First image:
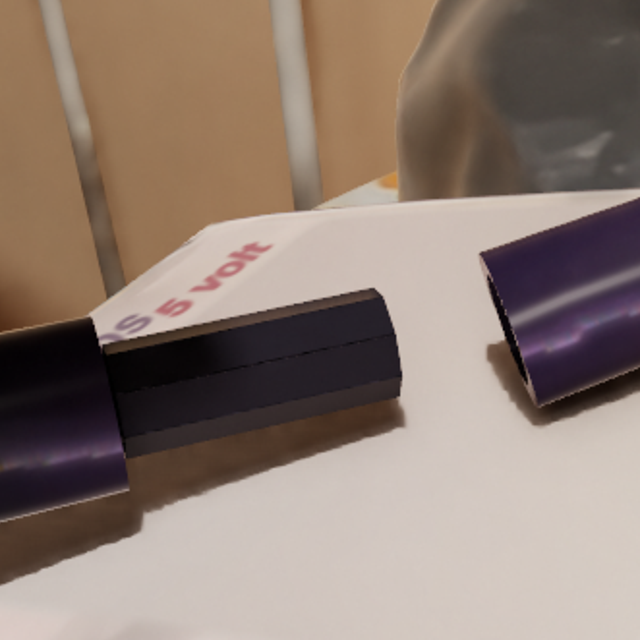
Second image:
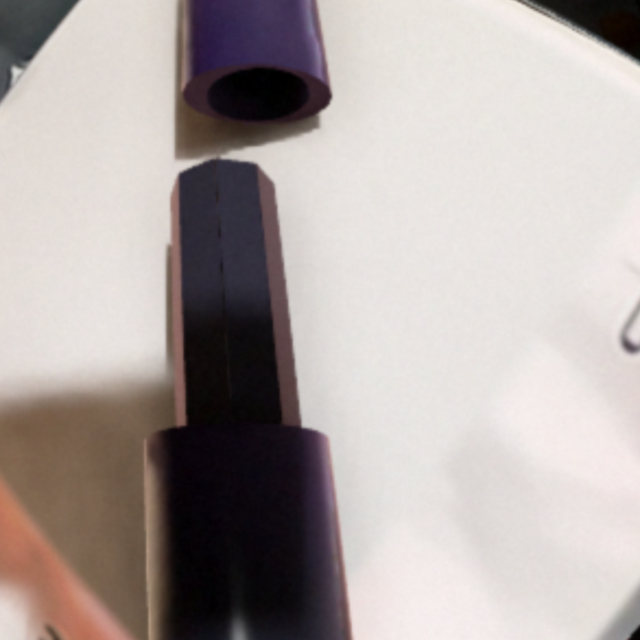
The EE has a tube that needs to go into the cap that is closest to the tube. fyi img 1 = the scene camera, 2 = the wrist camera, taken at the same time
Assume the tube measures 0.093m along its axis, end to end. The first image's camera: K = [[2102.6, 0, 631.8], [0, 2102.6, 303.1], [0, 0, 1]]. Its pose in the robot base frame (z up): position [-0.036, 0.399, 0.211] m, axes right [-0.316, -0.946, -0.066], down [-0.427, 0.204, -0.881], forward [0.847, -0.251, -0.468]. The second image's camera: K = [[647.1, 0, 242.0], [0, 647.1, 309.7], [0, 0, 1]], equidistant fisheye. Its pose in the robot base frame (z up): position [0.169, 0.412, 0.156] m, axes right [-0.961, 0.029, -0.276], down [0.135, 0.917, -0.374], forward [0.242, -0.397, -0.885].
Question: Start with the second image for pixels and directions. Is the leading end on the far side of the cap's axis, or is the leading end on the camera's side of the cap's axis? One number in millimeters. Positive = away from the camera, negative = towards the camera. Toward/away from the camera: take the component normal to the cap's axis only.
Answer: +0.3

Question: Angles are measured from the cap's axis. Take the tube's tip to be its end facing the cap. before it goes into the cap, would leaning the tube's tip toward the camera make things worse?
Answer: no

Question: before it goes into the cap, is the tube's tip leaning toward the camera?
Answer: no

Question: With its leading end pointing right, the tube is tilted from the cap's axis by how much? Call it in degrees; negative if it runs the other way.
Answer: -2

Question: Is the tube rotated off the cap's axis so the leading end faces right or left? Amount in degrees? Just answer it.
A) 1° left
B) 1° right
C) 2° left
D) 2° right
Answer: C

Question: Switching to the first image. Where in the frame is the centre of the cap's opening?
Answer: (508, 329)

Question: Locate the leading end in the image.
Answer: (386, 342)

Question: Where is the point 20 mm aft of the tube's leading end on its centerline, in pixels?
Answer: (224, 377)

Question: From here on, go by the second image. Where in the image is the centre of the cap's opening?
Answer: (258, 95)

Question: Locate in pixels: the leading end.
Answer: (222, 189)

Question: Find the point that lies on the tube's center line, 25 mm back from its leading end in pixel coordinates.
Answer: (233, 369)

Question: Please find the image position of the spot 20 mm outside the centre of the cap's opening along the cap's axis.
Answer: (266, 228)

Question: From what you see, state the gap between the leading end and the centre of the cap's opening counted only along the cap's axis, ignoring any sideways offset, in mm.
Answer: 14.2

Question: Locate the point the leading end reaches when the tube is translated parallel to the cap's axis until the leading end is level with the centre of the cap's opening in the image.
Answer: (218, 99)

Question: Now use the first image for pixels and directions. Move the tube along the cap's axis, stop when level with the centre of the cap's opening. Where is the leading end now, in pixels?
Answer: (495, 302)
